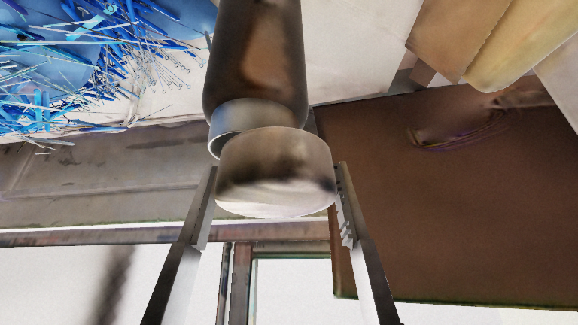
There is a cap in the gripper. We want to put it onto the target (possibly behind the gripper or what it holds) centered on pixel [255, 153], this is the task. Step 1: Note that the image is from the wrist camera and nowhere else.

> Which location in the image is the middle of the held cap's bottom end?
(276, 162)
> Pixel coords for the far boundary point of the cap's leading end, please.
(274, 184)
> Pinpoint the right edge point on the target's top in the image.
(300, 155)
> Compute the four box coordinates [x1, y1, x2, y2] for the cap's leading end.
[220, 126, 330, 184]
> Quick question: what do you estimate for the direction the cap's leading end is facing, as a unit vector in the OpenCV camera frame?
[-0.04, -0.86, 0.51]
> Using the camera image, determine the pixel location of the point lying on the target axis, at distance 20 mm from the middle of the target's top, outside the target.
(254, 183)
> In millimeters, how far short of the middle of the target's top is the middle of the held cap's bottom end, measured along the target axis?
7.3 mm
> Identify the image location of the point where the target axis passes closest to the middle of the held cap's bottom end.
(254, 164)
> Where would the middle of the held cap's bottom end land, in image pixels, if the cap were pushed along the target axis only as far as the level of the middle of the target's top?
(276, 151)
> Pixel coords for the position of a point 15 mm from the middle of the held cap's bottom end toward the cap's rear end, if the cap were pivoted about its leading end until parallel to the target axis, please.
(276, 185)
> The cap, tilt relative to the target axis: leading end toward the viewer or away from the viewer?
away
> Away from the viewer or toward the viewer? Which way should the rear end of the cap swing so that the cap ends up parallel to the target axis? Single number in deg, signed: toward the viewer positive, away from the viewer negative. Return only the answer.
-8
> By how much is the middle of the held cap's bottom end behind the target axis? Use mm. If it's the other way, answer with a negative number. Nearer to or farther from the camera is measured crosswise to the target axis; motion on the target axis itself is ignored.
-3.7
